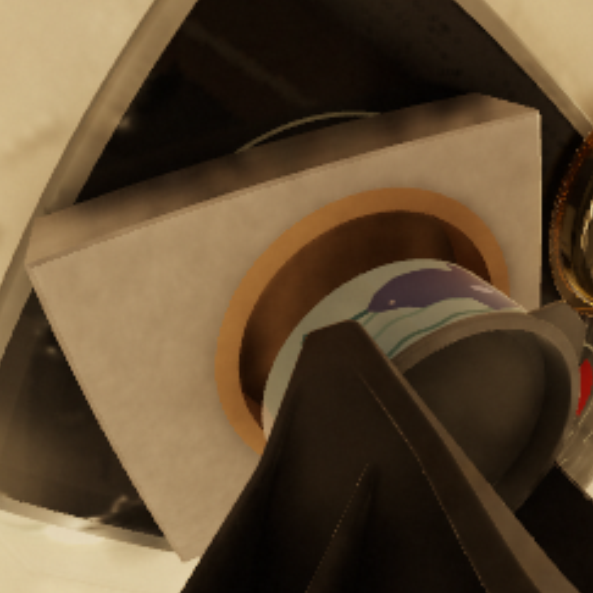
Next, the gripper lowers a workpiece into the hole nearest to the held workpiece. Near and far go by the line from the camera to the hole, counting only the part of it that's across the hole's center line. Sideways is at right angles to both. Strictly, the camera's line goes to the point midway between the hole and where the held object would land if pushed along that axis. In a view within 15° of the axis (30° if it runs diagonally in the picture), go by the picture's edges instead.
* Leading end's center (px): [393, 387]
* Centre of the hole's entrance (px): [377, 347]
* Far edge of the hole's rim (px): [437, 416]
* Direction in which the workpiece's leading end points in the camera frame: [-0.47, -0.42, 0.78]

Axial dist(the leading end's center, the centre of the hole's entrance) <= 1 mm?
No
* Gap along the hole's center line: 8.4 mm
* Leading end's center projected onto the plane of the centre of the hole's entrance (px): [378, 369]

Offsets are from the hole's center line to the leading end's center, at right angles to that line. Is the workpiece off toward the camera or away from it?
away

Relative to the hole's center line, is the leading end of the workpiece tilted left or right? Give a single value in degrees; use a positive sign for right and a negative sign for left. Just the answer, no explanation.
-1
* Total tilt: 1°
